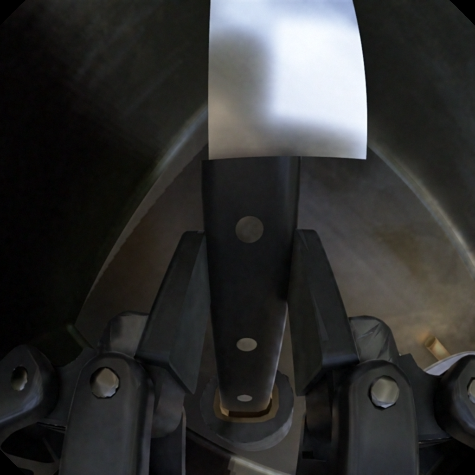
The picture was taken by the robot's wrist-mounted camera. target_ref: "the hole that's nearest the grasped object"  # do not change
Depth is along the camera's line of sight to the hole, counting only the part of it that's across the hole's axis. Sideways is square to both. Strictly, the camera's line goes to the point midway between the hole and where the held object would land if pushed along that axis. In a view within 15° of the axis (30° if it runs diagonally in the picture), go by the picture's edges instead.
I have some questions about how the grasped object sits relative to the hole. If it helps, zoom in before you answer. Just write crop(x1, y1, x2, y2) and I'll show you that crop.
crop(100, 240, 310, 450)
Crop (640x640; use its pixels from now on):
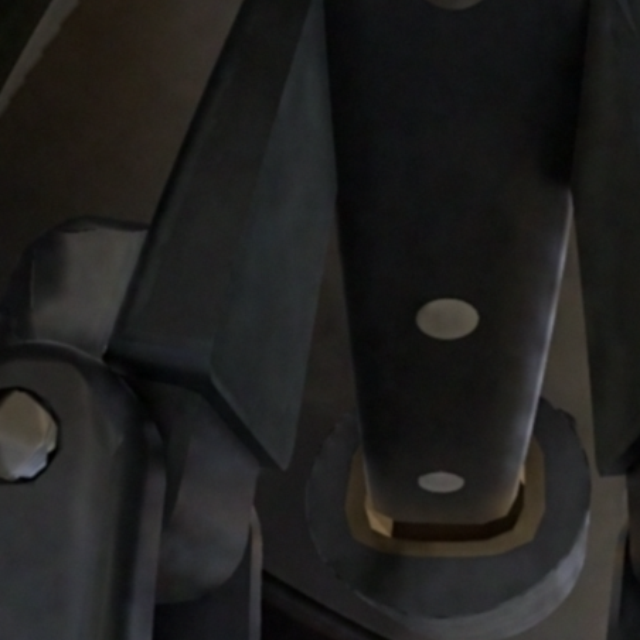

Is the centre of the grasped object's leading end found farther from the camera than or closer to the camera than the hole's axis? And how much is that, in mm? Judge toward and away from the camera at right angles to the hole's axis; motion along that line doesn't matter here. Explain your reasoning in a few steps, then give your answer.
Leading end at (442, 477), hole at (444, 486)
Gap along the axis ≈ 4.2 mm
Pushed straight in, it lands at (446, 484)
Its miss has a component of 0.9 px farther from the camera
Scale that way ≈ 4.65 px/mm
Offset = 0.9 / 4.65 = 0.2 mm
So: Farther, 0.2 mm

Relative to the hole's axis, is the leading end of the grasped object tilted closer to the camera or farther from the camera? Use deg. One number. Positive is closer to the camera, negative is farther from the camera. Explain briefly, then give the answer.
Leading end at (442, 477)
50 mm back along its center line: (445, 302)
If it were straight, that would be at (383, 340)
The difference has a component of 16.6 px farther from the camera
At about 6.19 px/mm, that's 16.6 / 6.19 = 2.7 mm
Its rear end leans asin(2.7 / 50) = 3° that way, so its leading end points closer to the camera
So: 3

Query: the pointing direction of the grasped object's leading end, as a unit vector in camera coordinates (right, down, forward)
[0.02, 0.93, 0.35]

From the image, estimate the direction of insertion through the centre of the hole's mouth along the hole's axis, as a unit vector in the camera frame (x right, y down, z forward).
[0.17, 0.87, 0.45]

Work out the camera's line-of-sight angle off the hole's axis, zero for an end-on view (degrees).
22°

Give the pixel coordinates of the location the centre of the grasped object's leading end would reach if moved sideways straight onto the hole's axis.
(441, 478)
